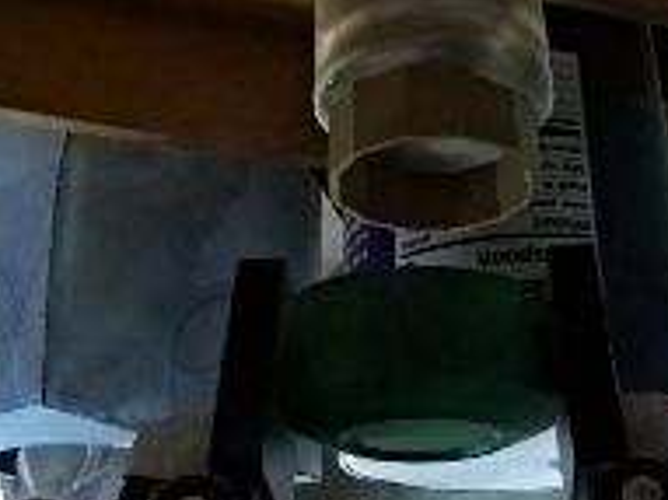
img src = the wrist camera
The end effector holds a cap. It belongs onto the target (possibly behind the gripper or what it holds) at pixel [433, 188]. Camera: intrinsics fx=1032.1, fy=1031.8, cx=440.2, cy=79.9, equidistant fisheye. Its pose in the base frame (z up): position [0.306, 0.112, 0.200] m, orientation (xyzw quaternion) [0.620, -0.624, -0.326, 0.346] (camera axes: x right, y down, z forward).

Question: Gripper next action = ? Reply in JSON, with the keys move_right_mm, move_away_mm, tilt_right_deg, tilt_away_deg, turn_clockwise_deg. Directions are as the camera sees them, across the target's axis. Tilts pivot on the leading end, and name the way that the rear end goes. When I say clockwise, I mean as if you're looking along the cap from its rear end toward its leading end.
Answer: {"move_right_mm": 2.7, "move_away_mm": 6.8, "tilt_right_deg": 0, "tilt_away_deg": 1, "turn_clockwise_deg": 0}
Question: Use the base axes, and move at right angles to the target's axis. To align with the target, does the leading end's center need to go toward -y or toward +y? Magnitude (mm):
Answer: -y, 3 mm
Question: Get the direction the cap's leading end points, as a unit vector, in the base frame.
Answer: [-0.02, 0.00, -1.00]
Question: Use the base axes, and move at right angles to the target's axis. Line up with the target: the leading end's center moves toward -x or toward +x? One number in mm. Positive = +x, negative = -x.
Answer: -7
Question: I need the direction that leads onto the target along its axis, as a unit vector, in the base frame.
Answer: [0.00, 0.00, -1.00]
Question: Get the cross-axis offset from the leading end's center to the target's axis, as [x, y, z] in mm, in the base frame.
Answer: [-6.8, -2.7, 0.0]
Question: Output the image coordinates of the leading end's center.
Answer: [419, 320]
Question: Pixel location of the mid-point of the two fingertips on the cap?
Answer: [420, 285]
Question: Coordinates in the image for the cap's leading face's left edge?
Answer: [281, 322]
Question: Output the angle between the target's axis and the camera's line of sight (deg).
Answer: 63°
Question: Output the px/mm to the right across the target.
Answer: 6.1
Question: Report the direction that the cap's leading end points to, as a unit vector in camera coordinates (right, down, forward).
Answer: [-0.02, -0.82, 0.57]
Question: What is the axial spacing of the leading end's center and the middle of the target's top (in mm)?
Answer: 25 mm
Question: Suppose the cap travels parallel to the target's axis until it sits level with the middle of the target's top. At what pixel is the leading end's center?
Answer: [416, 169]
